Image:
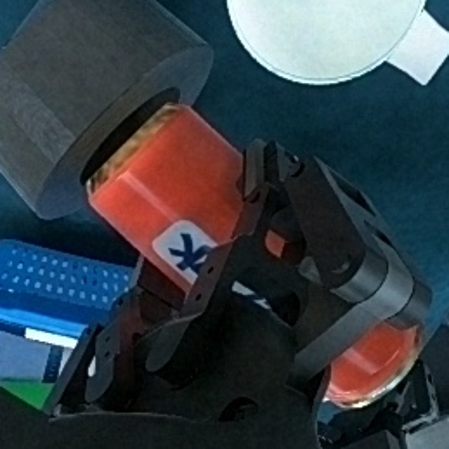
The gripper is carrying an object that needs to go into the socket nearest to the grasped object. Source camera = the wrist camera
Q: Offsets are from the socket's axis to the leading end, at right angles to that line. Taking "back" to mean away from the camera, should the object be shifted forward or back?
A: back

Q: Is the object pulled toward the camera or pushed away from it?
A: pulled

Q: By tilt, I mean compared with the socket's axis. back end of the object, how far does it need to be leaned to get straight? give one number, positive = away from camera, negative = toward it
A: -13°

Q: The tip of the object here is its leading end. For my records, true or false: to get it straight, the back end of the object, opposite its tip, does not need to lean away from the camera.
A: True

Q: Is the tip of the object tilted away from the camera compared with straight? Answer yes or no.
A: no

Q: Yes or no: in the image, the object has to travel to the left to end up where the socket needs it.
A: No

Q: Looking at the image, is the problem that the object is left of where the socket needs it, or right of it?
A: It's left of it.

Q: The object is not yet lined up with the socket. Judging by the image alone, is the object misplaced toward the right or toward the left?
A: Toward the left
